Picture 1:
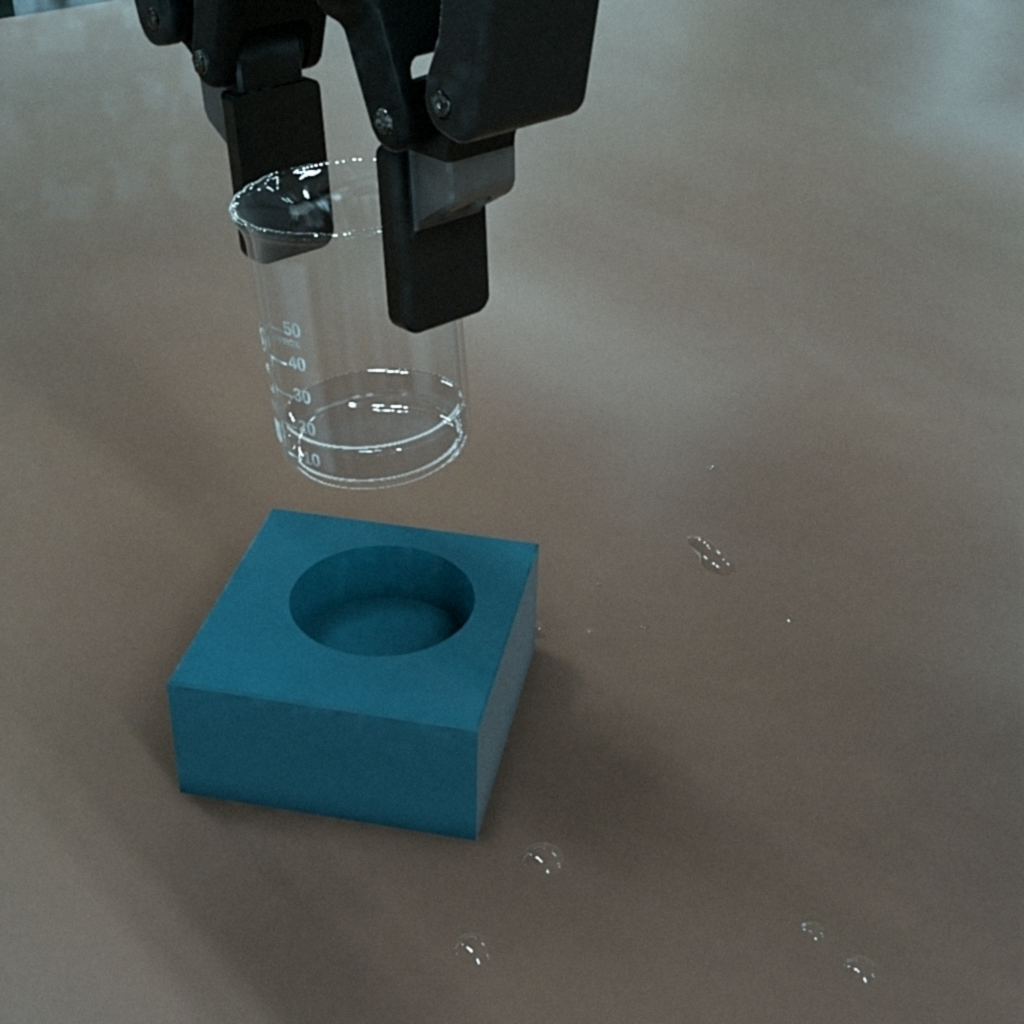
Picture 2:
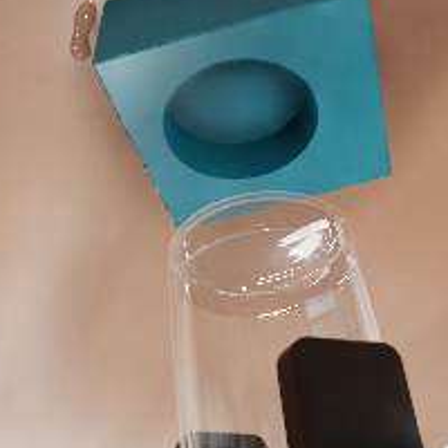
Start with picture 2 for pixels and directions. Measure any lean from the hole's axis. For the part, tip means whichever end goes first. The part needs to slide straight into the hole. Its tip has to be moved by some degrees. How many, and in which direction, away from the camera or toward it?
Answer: 6 degrees, away from the camera.
